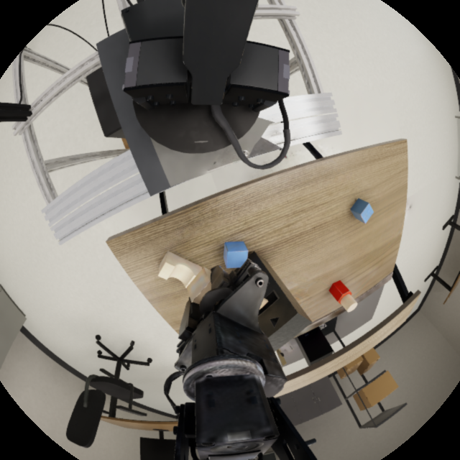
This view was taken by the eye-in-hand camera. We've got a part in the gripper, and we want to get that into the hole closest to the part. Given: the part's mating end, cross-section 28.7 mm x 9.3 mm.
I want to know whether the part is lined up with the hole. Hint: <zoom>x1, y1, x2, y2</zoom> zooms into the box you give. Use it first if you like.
<zoom>190, 230, 300, 340</zoom>
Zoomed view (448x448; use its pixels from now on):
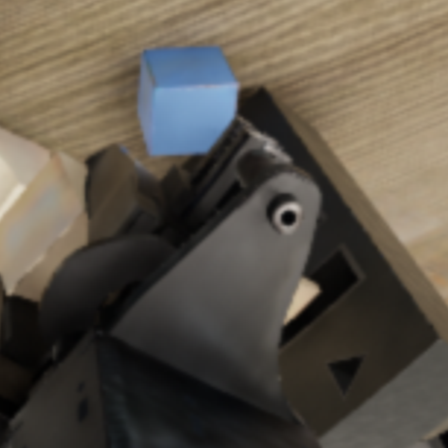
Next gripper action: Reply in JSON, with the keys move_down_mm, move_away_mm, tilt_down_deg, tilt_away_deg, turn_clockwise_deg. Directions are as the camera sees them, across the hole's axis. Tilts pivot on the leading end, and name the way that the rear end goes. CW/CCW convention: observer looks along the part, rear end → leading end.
{"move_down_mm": -7.8, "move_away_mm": 1.0, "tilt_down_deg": -7, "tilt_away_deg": 5, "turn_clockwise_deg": 0}
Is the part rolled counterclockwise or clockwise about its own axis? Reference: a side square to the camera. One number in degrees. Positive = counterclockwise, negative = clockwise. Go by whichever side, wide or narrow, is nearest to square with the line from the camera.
-34
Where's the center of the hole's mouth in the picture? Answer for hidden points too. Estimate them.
[307, 302]
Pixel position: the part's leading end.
[285, 319]
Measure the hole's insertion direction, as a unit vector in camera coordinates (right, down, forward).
[0.70, 0.59, 0.41]
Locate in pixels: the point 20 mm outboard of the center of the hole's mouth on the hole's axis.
[265, 277]
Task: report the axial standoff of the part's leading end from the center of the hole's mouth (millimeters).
5 mm
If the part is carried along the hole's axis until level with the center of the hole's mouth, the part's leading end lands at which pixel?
[295, 325]
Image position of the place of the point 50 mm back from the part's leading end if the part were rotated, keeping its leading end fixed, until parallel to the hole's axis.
[166, 250]
